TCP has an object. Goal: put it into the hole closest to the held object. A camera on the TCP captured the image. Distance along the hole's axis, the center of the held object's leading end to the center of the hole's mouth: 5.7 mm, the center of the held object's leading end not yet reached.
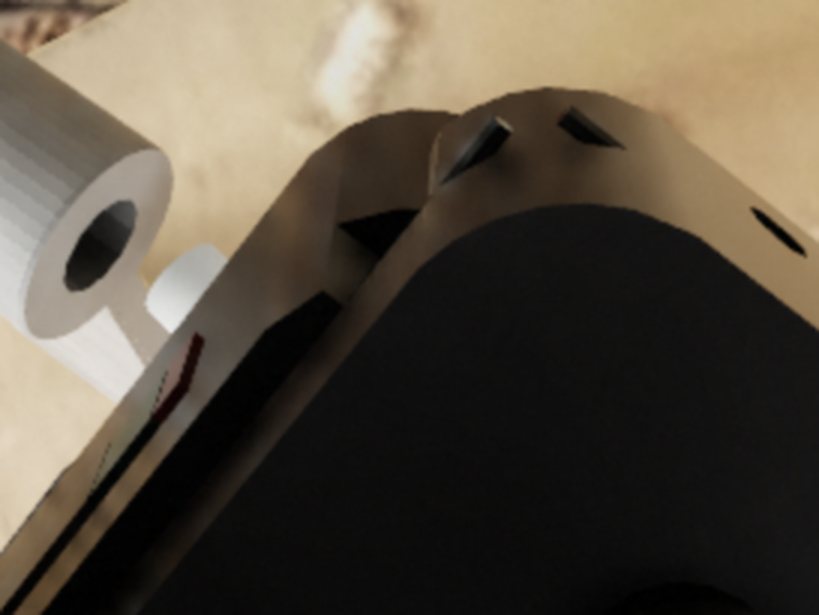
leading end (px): (180, 277)
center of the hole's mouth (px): (101, 246)
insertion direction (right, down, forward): [-0.80, -0.57, 0.20]
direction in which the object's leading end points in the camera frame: [-0.69, -0.69, 0.21]
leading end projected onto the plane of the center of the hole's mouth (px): (130, 242)
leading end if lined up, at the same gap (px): (152, 282)

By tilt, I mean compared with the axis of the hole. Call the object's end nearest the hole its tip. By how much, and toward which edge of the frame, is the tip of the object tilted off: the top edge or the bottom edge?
10° toward the top edge

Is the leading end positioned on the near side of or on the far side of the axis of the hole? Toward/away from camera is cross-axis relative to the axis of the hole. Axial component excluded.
far side

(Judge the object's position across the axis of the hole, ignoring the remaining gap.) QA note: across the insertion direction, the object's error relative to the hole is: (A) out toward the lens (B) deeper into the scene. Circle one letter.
B
